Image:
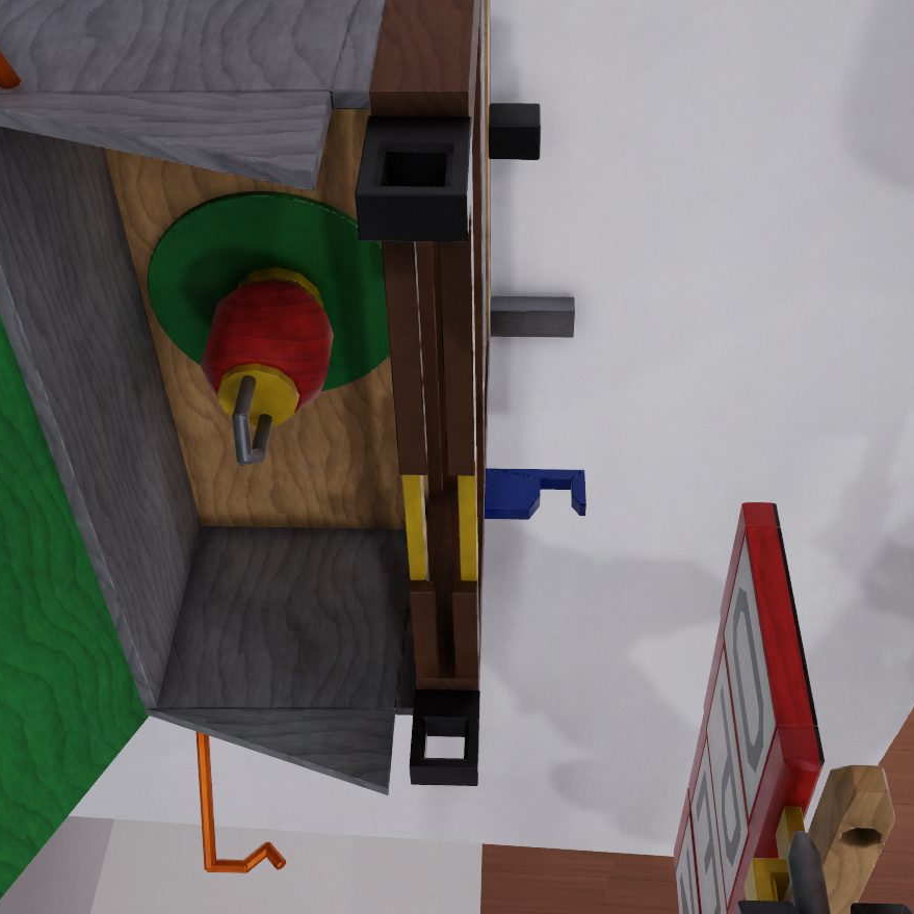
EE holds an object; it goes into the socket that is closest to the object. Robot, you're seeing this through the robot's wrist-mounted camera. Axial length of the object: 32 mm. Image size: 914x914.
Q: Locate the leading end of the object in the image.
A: [800, 832]

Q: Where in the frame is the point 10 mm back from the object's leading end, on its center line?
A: [809, 895]

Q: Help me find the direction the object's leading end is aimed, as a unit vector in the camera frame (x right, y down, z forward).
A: [0.02, -0.74, 0.67]

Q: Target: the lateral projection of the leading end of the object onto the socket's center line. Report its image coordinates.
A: [862, 847]

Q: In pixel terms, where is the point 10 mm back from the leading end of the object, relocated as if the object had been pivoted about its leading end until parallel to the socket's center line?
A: [810, 894]

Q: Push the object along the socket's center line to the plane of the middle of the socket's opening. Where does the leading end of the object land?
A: [798, 822]

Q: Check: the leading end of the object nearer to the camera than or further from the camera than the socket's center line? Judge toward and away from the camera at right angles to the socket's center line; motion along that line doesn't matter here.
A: nearer

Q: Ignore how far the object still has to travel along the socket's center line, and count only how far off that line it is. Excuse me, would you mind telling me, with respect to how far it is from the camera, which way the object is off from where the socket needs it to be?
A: Too near the camera

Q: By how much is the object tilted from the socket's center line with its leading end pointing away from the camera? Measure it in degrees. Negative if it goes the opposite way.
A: -4
